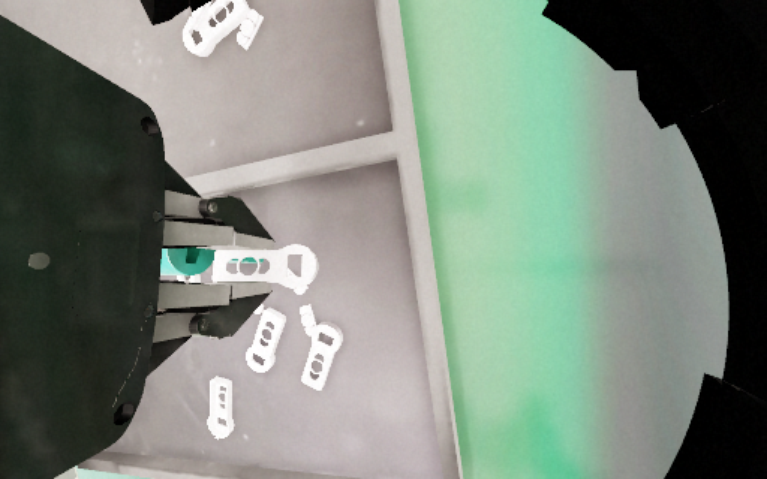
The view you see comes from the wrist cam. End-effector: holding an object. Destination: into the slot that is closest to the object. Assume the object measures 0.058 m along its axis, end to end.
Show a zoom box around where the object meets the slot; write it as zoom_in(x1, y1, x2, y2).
zoom_in(150, 180, 330, 360)
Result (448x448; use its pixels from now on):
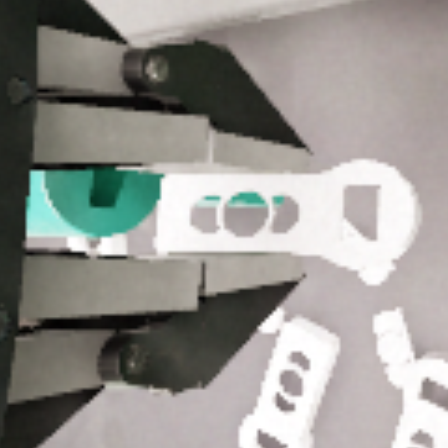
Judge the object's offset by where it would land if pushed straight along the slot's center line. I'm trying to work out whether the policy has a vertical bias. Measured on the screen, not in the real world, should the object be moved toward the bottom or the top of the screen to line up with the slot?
Top
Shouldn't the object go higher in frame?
Yes
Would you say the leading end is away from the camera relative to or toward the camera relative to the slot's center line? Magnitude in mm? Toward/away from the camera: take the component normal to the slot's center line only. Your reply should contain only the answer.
2.9 mm toward
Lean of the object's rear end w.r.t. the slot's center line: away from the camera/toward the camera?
Away
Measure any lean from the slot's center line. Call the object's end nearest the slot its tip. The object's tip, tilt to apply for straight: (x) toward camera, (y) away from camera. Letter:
y
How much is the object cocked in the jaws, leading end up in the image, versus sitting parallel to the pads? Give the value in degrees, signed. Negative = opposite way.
0
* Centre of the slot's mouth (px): (110, 169)
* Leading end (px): (167, 215)
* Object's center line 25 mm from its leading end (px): (275, 215)
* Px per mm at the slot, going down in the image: 4.1
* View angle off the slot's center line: 41 degrees
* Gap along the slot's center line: 20.7 mm
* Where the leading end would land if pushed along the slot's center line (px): (98, 215)
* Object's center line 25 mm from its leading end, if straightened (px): (258, 215)
